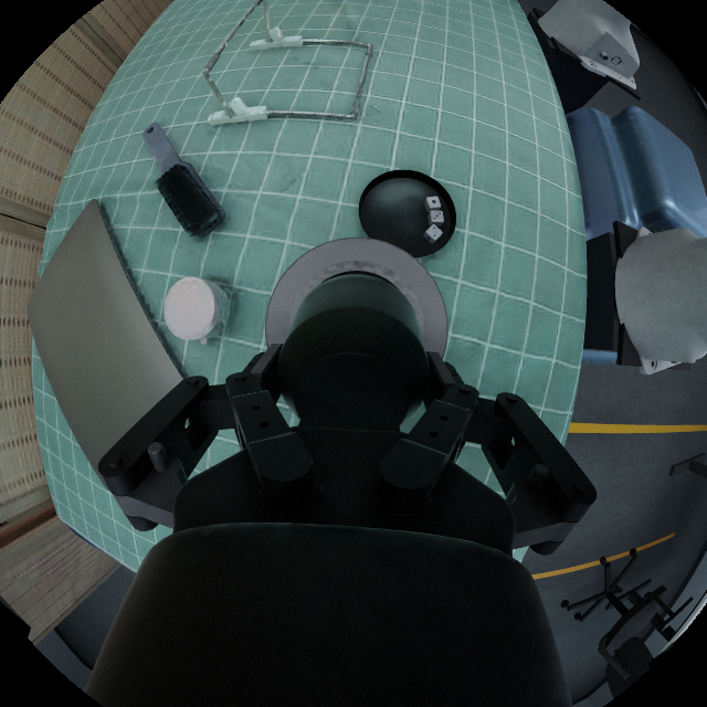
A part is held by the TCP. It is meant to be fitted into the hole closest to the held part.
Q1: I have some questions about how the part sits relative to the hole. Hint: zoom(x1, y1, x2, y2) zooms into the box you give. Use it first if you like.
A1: zoom(220, 230, 430, 440)
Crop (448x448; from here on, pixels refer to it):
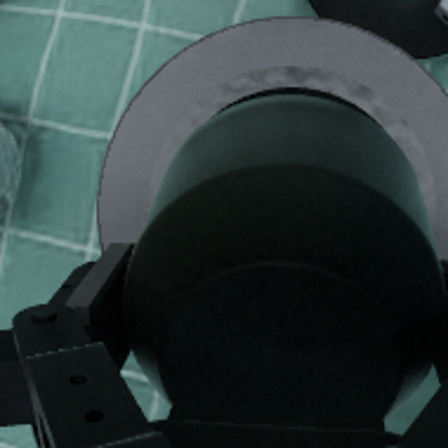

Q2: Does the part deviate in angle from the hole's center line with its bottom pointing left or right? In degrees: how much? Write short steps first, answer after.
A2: Bottom at x=290, y=228
50 mm back along its center line: x=283, y=324
If it were straight, that would be at x=287, y=229
The difference has a component of 4.8 px left
At about 4.87 px/mm, that's 4.8 / 4.87 = 1.0 mm
Its top leans asin(1.0 / 50) = 1° that way, so its bottom points right
=> Right, 1 degree

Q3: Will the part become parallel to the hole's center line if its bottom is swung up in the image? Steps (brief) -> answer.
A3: Bottom at x=290, y=228
50 mm back along its center line: x=283, y=324
If it were straight, that would be at x=287, y=229
The difference has a component of 97.2 px down in the image
At about 4.86 px/mm, that's 97.2 / 4.86 = 20.0 mm
Its top leans asin(20.0 / 50) = 24° that way, so its bottom points up in the image
=> No

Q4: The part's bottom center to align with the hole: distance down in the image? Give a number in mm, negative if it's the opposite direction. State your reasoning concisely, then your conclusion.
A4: Bottom at x=290, y=228, hole at x=291, y=209
Gap along the axis ≈ 18.7 mm
Pushed straight in, it lands at x=290, y=228
Its miss has a component of 19.0 px down in the image
Scale that way ≈ 3.23 px/mm
Offset = 19.0 / 3.23 = 5.9 mm
=> -5.9

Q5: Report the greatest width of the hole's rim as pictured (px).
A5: 246 px

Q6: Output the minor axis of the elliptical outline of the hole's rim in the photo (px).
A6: 243 px

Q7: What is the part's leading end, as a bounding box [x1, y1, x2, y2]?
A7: [157, 95, 425, 341]

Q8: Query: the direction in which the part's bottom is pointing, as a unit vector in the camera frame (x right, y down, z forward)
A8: [0.04, -0.45, 0.89]
